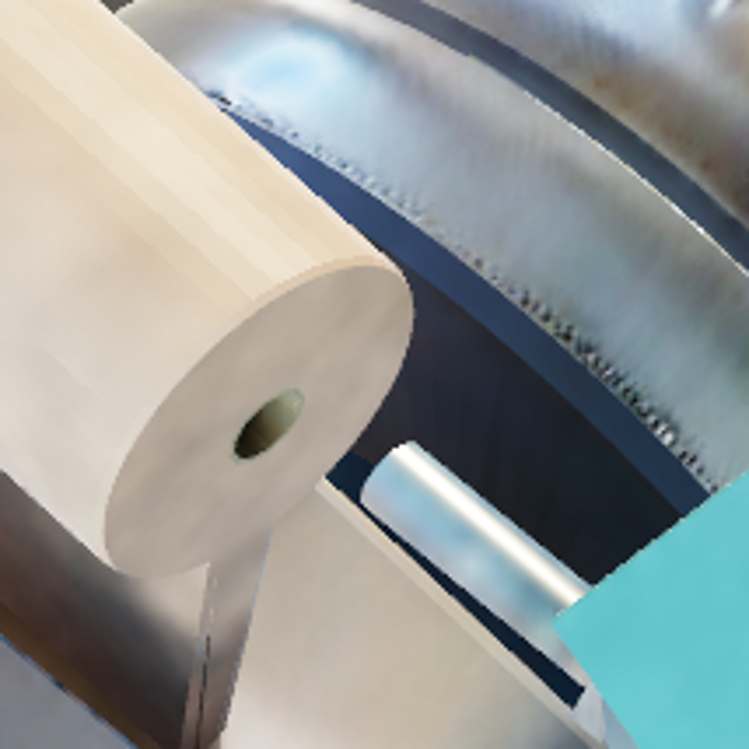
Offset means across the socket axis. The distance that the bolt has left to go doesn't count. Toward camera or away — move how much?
7.5 mm away from the camera.
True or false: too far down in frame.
False
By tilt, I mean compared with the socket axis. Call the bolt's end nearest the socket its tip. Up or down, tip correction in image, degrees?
Up 3°
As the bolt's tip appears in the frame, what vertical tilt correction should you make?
Tip tilted up
